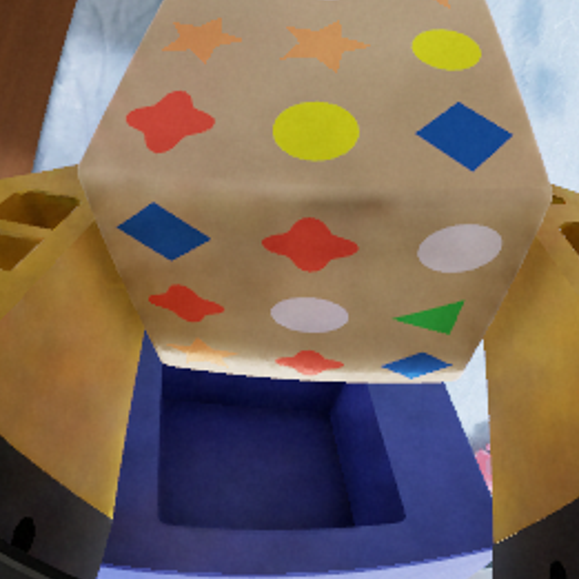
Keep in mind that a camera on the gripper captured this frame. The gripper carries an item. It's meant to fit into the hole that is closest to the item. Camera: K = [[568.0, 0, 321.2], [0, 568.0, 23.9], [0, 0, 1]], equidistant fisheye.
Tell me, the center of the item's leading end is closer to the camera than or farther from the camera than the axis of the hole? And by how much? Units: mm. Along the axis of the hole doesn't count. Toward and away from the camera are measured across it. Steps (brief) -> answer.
Leading end at [317, 262], hole at [275, 431]
Gap along the axis ≈ 56.8 mm
Pushed straight in, it lands at [260, 407]
Its miss has a component of 16.2 px farther from the camera
Scale that way ≈ 2.88 px/mm
Offset = 16.2 / 2.88 = 5.6 mm
Final answer: 5.6 mm farther
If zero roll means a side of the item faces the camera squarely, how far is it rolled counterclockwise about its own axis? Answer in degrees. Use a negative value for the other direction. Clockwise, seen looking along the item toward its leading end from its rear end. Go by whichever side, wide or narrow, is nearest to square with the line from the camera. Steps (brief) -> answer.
Across its leading end, its midline runs from [188, 251] to [448, 265]
Square to the camera, that would run from [187, 254] to [447, 261]
So it's rolled about 2° clockwise
Final answer: -2
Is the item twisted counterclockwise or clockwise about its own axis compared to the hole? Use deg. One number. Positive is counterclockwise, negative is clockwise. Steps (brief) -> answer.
Across its leading end, its midline runs from [188, 251] to [448, 265]
Matched to the hole, that would run from [185, 269] to [444, 247]
So it's rolled about 10° clockwise
Final answer: -10
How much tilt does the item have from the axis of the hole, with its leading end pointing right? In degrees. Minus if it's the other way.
+10
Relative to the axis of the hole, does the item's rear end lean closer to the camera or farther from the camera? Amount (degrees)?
20° closer
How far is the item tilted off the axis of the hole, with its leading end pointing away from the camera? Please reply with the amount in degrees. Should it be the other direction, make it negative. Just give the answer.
+20
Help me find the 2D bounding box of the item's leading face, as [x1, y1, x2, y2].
[160, 160, 460, 383]
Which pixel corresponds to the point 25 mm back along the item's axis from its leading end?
[319, 186]
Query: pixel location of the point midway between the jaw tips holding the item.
[318, 188]
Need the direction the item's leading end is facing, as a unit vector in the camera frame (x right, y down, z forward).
[-0.02, 0.84, 0.54]
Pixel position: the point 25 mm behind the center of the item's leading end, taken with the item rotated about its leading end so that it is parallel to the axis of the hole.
[353, 165]
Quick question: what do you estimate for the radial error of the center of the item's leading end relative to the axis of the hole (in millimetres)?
8.3
